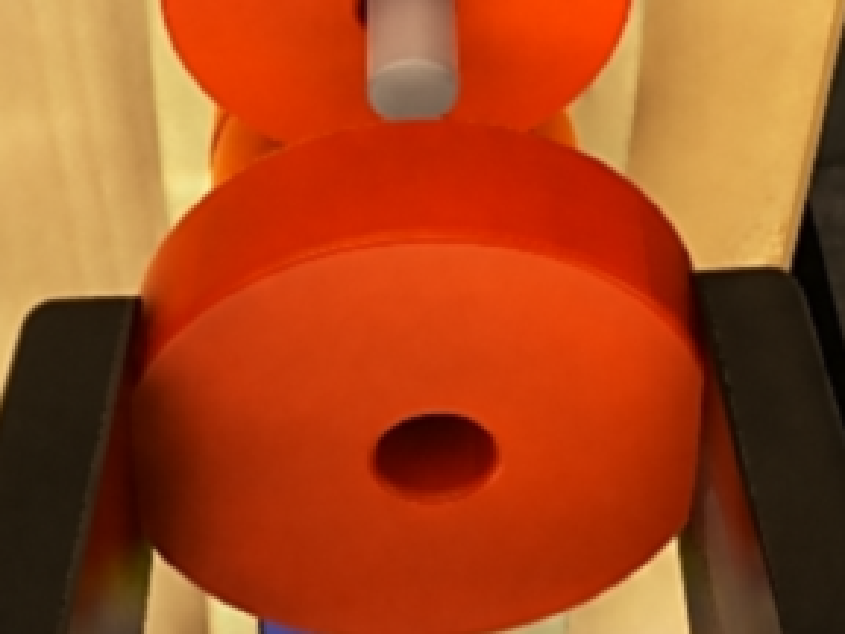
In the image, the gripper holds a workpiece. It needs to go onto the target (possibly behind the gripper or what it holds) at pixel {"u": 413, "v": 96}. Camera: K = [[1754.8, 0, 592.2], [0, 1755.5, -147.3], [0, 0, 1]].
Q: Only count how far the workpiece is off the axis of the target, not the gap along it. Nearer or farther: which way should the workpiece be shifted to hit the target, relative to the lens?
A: Nearer

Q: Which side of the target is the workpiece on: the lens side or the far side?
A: the far side

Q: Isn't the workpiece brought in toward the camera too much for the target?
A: No

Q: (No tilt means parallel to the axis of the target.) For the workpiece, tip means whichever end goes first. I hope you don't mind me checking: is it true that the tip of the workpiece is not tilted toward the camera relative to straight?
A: Yes

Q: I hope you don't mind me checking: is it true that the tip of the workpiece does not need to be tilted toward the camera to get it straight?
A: No
